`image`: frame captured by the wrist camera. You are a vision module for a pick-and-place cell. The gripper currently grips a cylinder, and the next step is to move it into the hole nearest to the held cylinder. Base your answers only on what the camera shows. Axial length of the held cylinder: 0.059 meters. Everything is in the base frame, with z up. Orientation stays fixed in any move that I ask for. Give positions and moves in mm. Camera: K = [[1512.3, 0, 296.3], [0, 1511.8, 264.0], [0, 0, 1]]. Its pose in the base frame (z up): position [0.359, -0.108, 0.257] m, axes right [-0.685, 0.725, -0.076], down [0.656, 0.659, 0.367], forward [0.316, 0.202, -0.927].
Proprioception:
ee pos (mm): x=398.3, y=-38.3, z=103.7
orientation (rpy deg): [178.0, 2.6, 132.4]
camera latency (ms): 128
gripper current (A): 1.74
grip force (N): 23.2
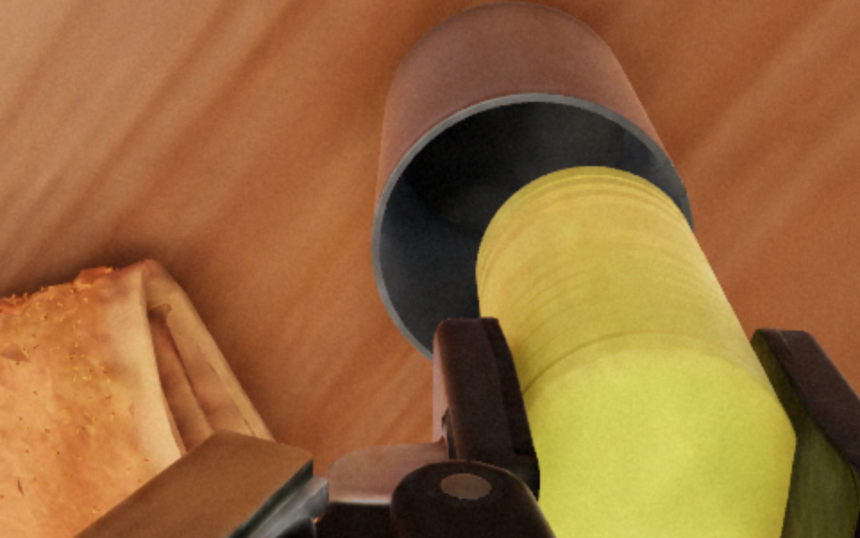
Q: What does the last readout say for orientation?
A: [178.0, 2.6, 132.4]

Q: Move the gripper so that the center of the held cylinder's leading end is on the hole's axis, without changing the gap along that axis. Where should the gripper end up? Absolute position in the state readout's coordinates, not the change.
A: x=401.8, y=-45.1, z=103.7
